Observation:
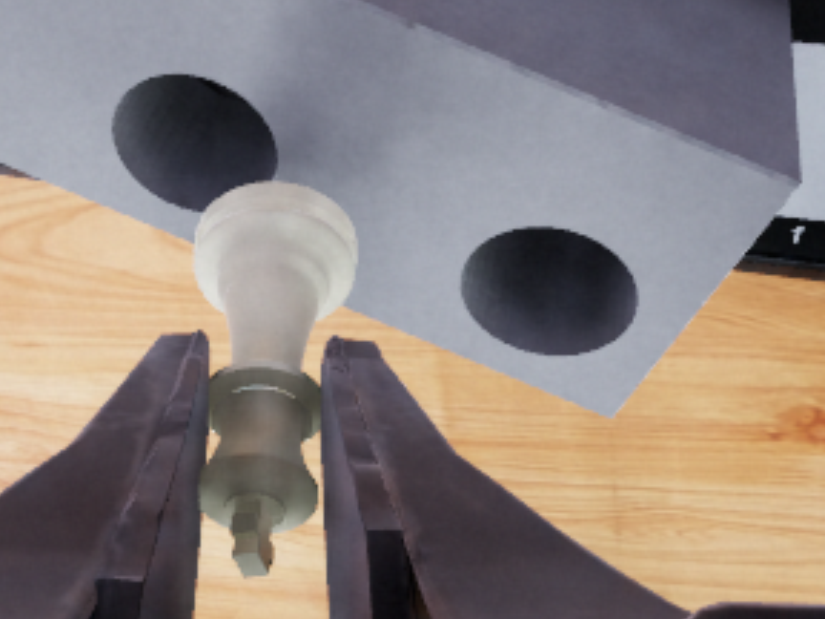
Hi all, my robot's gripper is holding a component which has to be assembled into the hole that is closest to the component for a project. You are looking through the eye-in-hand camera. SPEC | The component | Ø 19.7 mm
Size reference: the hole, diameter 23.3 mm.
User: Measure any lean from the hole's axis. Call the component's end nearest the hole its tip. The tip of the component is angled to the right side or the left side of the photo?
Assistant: It is angled to the left side.
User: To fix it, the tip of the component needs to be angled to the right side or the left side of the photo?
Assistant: It needs to be angled to the right side.
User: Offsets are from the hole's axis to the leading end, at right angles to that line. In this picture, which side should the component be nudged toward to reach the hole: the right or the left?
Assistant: It should be nudged toward the left.
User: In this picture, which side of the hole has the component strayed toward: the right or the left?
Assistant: It has strayed toward the right.
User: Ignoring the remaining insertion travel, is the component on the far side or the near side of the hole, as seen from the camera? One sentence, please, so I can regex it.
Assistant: It is on the near side.
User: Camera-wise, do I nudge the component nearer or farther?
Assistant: farther
